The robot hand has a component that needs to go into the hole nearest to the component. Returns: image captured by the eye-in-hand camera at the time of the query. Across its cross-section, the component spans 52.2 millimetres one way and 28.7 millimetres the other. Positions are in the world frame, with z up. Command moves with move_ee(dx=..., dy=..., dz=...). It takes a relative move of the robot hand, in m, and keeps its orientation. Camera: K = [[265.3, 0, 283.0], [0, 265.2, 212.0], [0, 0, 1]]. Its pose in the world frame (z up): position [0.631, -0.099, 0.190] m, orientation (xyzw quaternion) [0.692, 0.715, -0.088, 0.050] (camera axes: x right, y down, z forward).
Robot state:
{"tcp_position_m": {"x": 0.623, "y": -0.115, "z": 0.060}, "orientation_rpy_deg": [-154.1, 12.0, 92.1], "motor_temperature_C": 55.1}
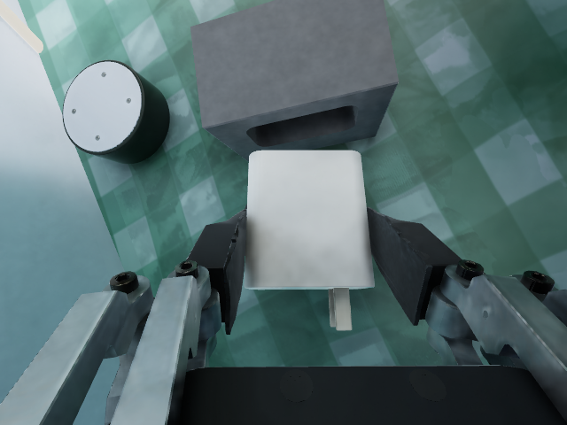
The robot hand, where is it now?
{"x": 0.623, "y": -0.115, "z": 0.060}
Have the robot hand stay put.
move_ee(dx=0.000, dy=0.000, dz=0.000)
